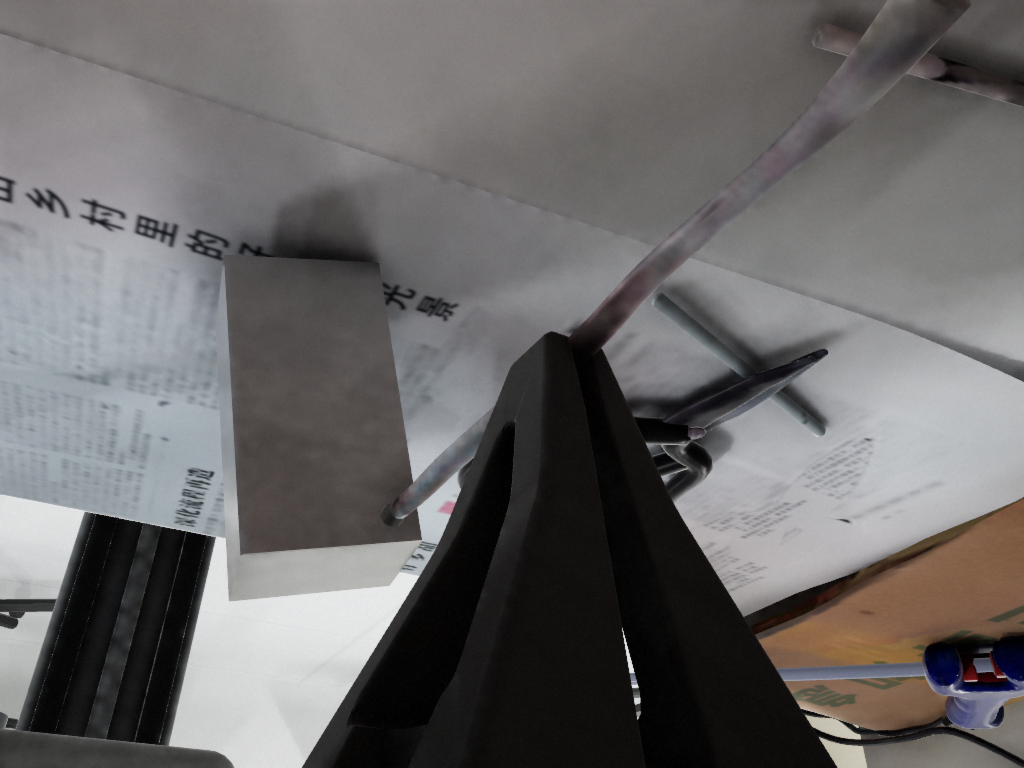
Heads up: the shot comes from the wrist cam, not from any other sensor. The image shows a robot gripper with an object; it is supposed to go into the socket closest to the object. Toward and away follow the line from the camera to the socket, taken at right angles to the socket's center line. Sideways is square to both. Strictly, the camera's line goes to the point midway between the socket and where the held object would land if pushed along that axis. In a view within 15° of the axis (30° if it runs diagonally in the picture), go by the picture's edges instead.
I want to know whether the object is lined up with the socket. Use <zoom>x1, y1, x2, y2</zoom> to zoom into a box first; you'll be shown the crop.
<zoom>350, 440, 460, 550</zoom>
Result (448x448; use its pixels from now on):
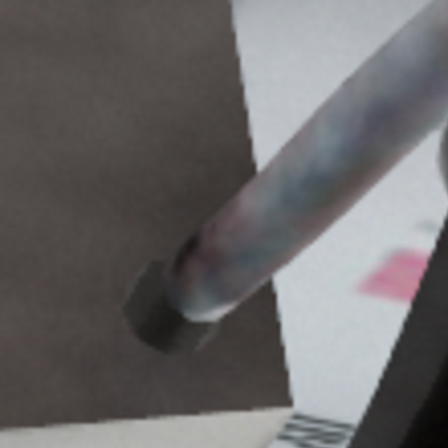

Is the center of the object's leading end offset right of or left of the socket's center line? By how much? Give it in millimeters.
0.6 mm right

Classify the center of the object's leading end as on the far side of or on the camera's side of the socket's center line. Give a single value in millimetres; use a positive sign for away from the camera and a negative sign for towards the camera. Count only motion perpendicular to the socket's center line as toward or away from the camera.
-0.8

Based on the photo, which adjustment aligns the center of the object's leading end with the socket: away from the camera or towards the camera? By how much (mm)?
0.8 mm away

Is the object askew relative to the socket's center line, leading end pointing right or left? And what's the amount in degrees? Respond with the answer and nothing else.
7° left

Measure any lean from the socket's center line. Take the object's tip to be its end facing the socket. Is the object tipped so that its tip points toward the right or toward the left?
Its tip points toward the left.

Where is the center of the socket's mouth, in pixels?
(173, 306)

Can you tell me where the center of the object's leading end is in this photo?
(199, 283)

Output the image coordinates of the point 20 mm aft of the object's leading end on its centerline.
(328, 161)

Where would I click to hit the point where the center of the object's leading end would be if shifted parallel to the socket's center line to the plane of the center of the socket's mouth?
(175, 321)
